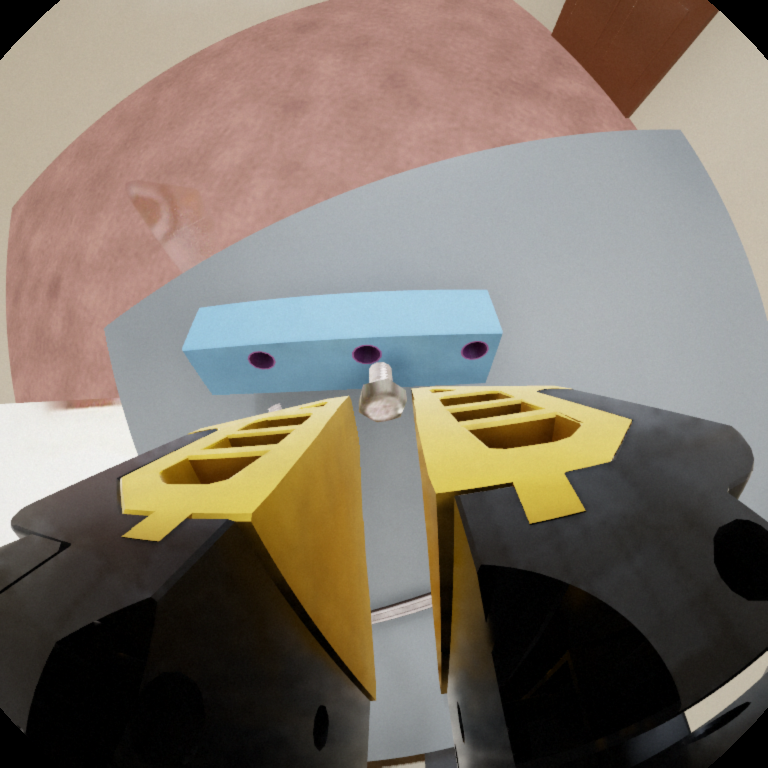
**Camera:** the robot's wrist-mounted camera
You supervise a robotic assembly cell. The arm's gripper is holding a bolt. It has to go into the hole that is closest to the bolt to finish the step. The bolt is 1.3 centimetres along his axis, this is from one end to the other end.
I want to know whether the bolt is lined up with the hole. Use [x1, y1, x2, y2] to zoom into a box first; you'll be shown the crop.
[340, 320, 450, 430]
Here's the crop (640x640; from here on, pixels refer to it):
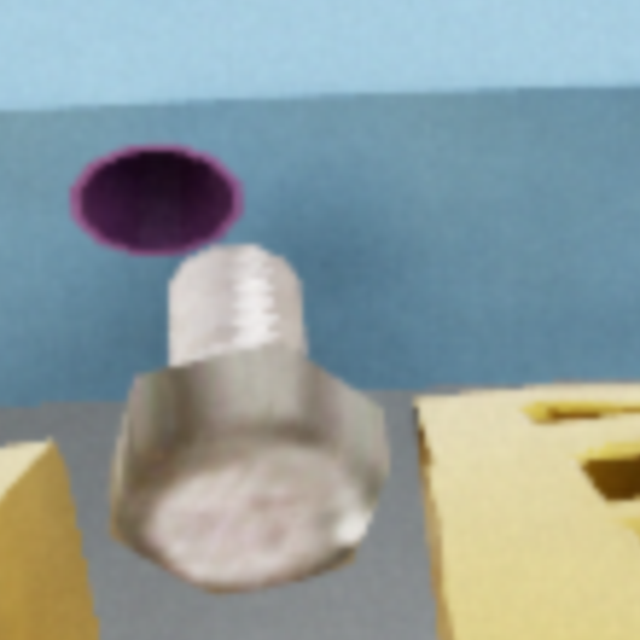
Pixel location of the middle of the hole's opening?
[156, 201]
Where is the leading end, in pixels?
[234, 296]
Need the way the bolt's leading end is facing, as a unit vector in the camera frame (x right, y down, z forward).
[-0.05, -0.69, 0.72]
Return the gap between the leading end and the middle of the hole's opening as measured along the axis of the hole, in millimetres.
2.7
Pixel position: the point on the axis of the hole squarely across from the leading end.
[156, 249]
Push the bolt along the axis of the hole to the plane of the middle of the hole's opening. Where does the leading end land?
[232, 249]
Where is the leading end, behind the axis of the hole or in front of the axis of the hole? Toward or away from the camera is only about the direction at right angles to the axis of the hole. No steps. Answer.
Behind
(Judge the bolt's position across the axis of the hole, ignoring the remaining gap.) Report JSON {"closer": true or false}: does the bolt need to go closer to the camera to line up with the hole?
{"closer": true}
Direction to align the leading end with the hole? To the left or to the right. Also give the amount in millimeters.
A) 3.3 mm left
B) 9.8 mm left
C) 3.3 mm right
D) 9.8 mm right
A
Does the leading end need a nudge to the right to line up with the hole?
No
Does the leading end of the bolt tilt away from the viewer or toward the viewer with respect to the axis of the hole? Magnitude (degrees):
10.5° away
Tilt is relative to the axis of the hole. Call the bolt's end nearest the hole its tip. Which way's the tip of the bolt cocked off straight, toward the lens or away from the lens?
Away
